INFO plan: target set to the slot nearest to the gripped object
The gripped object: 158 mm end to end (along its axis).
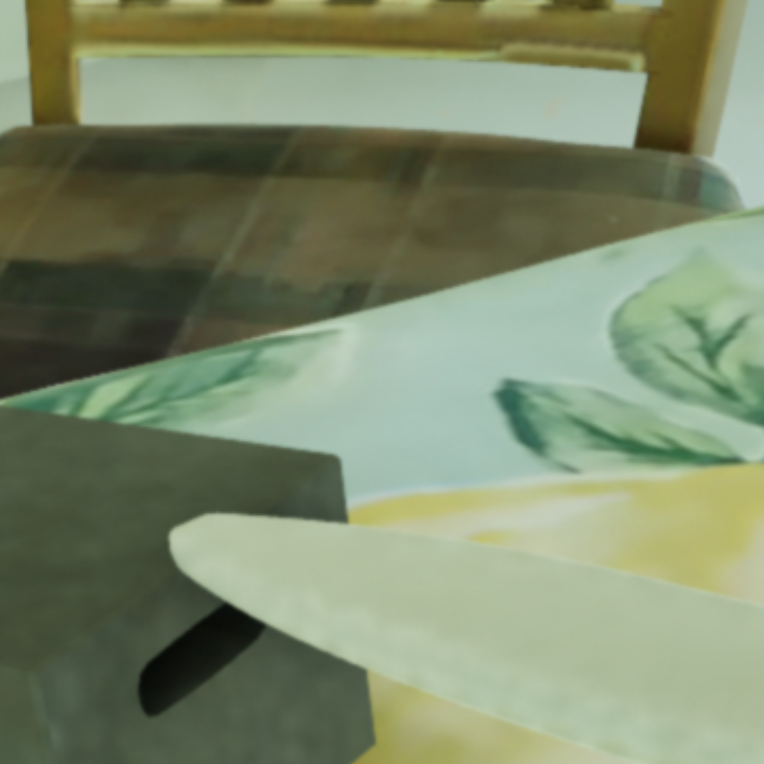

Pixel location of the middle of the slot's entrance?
(204, 650)
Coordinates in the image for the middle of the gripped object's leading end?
(176, 534)
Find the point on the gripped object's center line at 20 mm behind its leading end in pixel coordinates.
(449, 613)
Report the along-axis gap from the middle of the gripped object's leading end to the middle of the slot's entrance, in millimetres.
1
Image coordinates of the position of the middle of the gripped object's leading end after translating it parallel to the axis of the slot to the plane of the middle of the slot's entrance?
(162, 532)
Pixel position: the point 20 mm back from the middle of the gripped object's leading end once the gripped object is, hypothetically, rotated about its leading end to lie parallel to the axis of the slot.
(470, 592)
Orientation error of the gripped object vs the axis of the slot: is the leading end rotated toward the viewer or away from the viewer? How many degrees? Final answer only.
4° away
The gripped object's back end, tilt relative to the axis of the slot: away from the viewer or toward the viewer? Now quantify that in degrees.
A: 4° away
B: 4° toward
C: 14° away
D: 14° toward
B
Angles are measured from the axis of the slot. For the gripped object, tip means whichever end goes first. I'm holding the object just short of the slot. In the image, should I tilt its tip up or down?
Down
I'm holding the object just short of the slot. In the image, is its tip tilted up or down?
Up
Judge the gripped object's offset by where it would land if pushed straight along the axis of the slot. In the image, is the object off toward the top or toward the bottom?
Top
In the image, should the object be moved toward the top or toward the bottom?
Bottom
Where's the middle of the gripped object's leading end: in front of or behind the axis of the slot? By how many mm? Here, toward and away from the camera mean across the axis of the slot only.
7 mm in front
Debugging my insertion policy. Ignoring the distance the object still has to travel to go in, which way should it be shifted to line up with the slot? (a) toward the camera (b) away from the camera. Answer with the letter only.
b
